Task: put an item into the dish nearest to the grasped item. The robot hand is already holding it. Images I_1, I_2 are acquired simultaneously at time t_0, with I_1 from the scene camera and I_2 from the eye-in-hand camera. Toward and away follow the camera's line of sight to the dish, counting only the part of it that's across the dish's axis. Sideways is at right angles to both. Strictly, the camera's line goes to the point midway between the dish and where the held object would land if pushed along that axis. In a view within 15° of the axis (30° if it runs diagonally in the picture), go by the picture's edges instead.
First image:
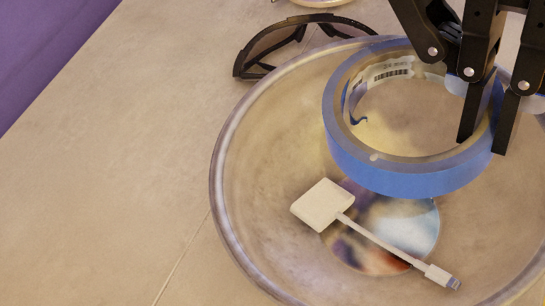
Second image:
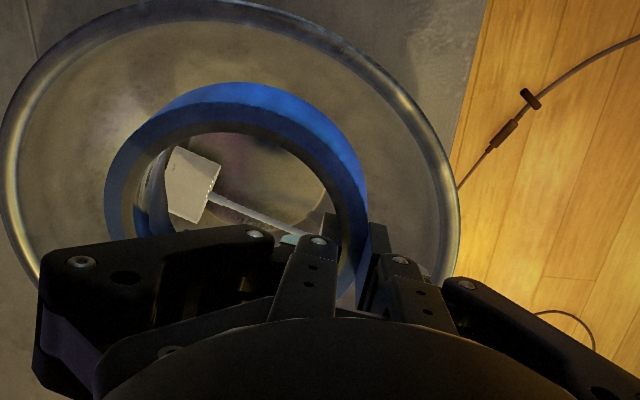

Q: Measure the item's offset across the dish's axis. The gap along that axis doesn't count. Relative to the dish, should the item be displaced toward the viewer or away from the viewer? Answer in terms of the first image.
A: Toward the viewer

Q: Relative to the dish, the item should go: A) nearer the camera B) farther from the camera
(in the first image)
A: A

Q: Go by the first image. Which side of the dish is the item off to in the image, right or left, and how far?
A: Right, 16.6 mm

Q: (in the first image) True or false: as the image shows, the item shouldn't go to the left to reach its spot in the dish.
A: False

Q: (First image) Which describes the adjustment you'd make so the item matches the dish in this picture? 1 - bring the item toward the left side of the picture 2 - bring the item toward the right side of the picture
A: 1
